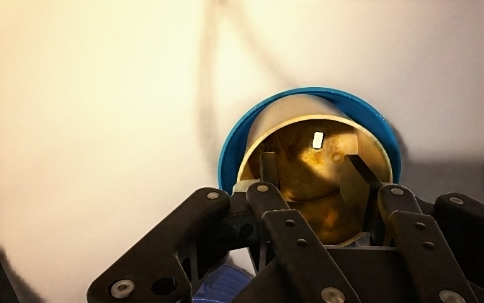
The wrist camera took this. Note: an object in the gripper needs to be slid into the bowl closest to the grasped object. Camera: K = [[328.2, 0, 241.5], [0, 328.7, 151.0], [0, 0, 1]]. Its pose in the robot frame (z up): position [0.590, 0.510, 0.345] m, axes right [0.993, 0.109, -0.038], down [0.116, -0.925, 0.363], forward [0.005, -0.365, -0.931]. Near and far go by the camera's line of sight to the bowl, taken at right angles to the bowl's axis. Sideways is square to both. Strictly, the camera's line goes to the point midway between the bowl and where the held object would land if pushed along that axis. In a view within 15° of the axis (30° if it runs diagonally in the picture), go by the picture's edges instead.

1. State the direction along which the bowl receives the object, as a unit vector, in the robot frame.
[0.00, 0.00, -1.00]

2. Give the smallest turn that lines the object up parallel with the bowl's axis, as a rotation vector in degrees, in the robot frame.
[-2, 0, 0]

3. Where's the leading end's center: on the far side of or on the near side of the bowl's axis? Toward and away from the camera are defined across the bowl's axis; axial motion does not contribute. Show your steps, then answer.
Leading end at (299, 146), bowl at (307, 178)
Gap along the axis ≈ 3.8 mm
Pushed straight in, it lands at (298, 144)
Its miss has a component of 35.2 px to the near side
Scale that way ≈ 1.44 px/mm
Offset = 35.2 / 1.44 = 24.4 mm
So: near side

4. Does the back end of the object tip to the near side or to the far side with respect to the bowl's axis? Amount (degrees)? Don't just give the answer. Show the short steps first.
If it were straight, the object would be seen about 22° from end-on
It's seen about 23° from end-on
Its back end leans 23 - 22 = 1° to the far side, so its leading end points to the near side
So: far side, 1°

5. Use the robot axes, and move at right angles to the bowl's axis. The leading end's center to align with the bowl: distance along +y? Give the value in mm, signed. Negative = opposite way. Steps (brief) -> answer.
Move right ≈ -1.3 mm, along [0.89, 0.46, 0.00]
Move to the far side ≈ 24.5 mm, along [0.46, -0.89, 0.00]
y: -1.3 × 0.46 + 24.5 × -0.89 = -22.4 mm
So: -22.4

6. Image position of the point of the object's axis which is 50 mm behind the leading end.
(311, 185)

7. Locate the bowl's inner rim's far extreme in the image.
(331, 246)

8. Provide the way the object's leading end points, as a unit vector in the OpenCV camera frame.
[0.04, -0.39, 0.92]

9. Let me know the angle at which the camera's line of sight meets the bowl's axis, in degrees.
27°
